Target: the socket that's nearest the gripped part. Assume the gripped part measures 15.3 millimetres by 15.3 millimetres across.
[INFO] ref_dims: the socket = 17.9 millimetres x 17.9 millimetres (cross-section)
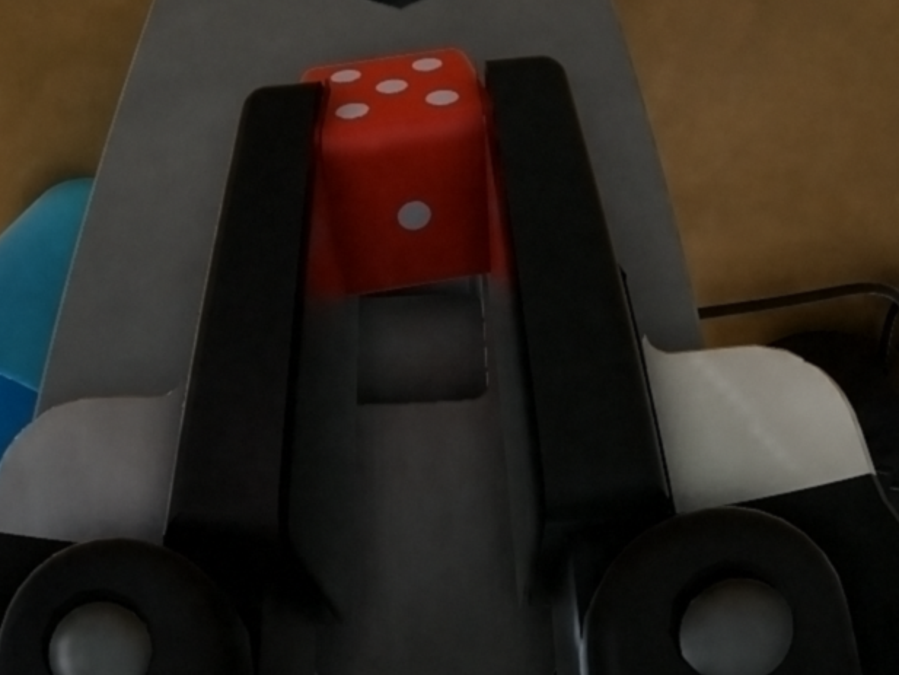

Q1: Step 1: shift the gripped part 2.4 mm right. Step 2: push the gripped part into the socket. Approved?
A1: Not yet. That move goes the wrong way. Swing the gripped part's tail end 4° left and 21° closer to the camera, pivoting on its leading end. Roll it 10° clockwise, as seen from its tail end. Shift the gripped part 2.4 mm left. Then slide it straight in.
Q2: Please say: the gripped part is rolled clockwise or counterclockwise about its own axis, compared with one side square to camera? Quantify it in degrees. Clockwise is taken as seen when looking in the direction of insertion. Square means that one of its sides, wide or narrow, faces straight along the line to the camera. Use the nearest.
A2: Counterclockwise, 5°
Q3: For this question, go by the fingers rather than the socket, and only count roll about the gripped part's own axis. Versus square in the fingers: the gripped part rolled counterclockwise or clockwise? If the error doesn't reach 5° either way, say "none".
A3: Counterclockwise
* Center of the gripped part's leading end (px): (409, 240)
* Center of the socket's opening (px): (401, 326)
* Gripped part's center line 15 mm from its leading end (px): (392, 89)
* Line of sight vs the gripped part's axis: 55°
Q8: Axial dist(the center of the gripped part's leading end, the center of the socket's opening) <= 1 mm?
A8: No
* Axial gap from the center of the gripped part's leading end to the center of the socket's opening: 16.5 mm
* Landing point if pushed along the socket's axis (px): (423, 323)
